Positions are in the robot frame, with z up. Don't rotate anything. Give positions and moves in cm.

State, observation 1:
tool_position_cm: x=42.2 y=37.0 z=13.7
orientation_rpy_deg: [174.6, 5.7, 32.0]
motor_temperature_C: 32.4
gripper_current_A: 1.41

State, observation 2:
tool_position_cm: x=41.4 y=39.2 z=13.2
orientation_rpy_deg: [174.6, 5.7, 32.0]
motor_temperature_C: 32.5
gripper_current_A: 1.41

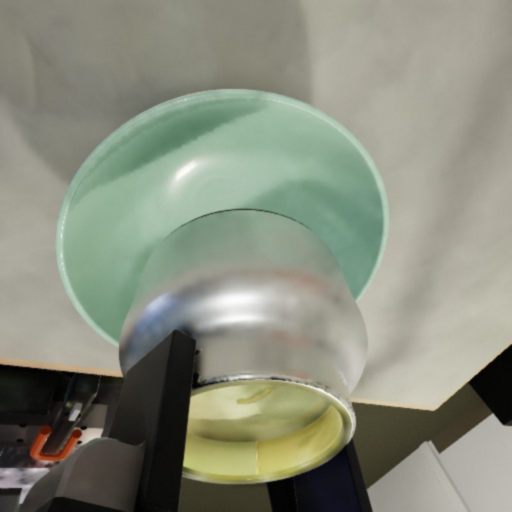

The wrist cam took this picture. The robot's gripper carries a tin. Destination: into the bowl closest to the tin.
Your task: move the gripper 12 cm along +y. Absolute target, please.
x=41.4 y=51.2 z=13.2

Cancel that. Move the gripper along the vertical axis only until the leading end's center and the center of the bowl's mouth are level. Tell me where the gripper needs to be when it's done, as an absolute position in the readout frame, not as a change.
x=41.4 y=39.2 z=11.3

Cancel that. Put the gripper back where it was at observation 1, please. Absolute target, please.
x=42.2 y=37.0 z=13.7
